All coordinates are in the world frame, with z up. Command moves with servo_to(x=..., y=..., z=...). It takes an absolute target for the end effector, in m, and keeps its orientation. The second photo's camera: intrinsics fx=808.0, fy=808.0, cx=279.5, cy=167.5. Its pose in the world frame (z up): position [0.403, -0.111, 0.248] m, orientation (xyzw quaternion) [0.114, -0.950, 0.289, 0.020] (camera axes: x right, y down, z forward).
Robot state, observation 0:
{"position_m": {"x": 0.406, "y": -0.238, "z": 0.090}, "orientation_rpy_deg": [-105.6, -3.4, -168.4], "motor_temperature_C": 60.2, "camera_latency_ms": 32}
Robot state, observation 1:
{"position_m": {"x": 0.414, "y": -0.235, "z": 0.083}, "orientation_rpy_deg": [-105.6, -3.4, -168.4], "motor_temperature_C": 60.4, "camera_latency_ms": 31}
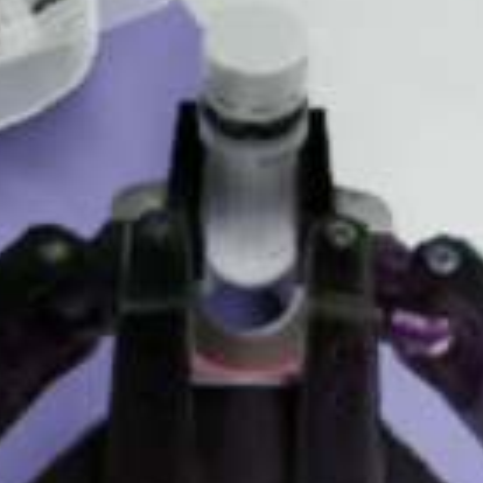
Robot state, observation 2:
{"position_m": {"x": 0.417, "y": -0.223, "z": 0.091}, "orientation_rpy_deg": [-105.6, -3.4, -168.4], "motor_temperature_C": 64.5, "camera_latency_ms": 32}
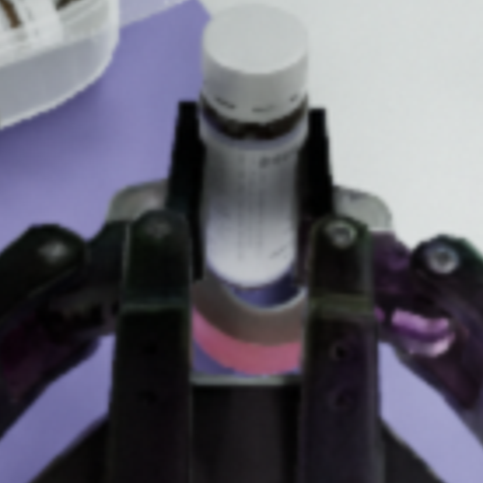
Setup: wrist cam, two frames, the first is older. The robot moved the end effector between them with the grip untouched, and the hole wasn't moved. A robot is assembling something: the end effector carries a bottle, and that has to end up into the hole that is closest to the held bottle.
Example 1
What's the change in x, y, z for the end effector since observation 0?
{"x": 0.011, "y": 0.015, "z": 0.001}
